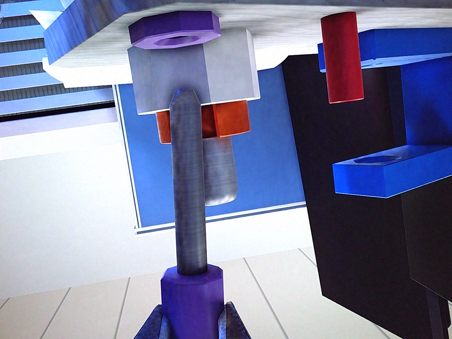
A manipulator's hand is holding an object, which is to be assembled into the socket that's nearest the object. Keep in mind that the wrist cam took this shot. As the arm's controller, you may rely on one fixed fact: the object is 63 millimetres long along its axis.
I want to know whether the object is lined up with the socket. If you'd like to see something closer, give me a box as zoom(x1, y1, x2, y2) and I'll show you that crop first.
zoom(20, 0, 280, 260)
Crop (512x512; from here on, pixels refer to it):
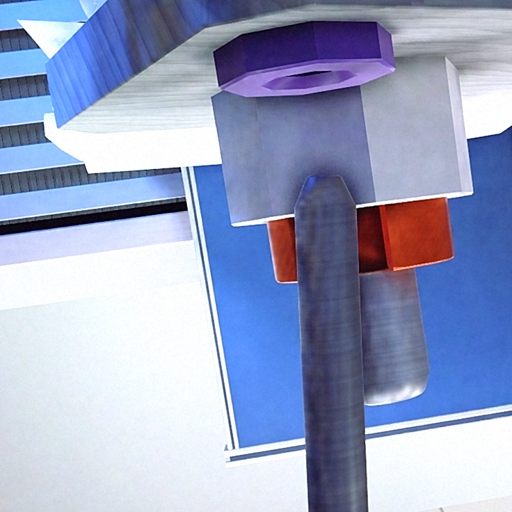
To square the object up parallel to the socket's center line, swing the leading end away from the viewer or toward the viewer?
toward
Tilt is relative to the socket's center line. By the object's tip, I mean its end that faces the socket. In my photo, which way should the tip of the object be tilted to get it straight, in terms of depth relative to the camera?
Toward the camera
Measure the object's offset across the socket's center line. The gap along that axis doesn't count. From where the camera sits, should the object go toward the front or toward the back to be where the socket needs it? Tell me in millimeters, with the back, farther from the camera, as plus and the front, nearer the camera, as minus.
-1.7 mm
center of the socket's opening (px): (309, 80)
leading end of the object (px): (323, 175)
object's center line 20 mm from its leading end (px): (331, 352)
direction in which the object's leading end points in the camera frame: [-0.04, -1.00, -0.09]
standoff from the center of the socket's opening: 10.2 mm
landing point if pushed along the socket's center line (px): (310, 82)
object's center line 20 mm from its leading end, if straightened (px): (349, 349)
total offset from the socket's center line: 1.7 mm
